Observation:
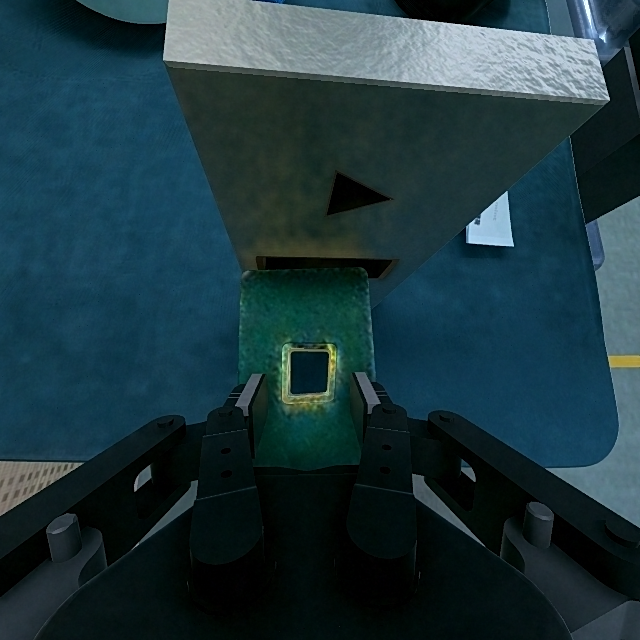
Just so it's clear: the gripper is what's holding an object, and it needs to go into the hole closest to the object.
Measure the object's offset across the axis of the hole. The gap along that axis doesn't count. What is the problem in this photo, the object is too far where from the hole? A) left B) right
A

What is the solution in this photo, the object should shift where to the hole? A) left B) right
B

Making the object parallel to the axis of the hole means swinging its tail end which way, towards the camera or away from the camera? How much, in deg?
3° towards

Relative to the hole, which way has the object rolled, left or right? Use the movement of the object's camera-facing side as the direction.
Left

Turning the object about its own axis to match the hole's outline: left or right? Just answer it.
Right
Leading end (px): (305, 274)
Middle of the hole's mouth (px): (325, 268)
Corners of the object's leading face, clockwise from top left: (243, 268), (365, 265), (358, 280), (253, 282)
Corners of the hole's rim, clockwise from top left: (262, 257), (393, 260), (377, 278), (265, 276)
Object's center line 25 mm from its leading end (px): (306, 317)
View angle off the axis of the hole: 69°
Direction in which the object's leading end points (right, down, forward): [-0.03, -0.99, 0.16]
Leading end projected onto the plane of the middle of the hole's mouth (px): (305, 268)
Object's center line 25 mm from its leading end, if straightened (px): (306, 316)
